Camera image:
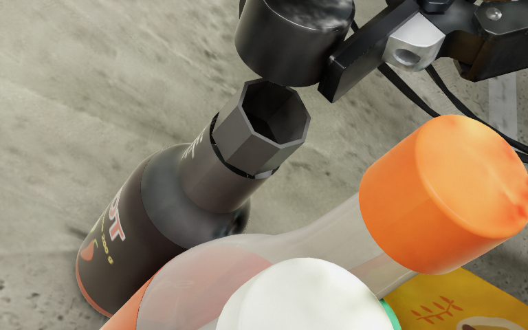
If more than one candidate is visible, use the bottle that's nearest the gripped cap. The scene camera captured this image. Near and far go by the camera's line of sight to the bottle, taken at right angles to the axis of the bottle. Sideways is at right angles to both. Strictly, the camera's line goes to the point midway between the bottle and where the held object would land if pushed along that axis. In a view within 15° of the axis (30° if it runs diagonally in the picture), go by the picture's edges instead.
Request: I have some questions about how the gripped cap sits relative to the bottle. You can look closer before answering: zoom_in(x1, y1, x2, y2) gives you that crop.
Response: zoom_in(150, 0, 360, 210)
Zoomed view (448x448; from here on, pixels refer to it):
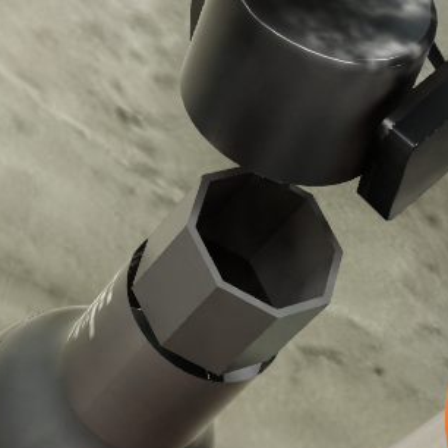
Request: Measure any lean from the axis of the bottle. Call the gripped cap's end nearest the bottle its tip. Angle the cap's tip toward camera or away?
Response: away
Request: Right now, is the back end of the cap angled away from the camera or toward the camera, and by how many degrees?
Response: Away from the camera, 2 degrees
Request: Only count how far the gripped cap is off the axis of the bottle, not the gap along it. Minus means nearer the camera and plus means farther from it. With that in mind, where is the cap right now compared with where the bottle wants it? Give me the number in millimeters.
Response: +4.3 mm
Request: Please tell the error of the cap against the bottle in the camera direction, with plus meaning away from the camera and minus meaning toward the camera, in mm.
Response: +4.3 mm
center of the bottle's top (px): [266, 238]
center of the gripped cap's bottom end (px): [282, 107]
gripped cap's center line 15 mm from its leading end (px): [314, 34]
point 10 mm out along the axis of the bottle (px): [297, 206]
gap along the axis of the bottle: 19.1 mm
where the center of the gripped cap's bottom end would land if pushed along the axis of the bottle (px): [225, 173]
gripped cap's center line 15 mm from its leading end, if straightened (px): [332, 51]
